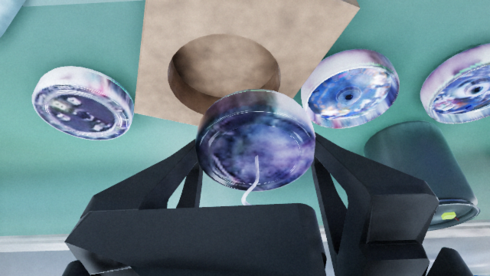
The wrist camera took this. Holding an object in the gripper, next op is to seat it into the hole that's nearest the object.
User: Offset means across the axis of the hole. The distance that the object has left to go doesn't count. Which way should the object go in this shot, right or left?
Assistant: It should go left.
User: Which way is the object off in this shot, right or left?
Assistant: It's off to the right.
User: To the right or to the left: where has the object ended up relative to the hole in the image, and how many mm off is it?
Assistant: To the right, 17 mm
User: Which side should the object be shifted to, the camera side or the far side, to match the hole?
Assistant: The camera side, 10 mm.
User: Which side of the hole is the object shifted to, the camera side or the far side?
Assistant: The far side, 10 mm.
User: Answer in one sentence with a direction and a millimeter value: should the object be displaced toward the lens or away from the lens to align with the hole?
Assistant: It should be displaced 10 mm toward the lens.
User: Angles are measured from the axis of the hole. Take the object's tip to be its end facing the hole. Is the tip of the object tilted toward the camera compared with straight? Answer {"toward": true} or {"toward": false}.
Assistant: {"toward": false}
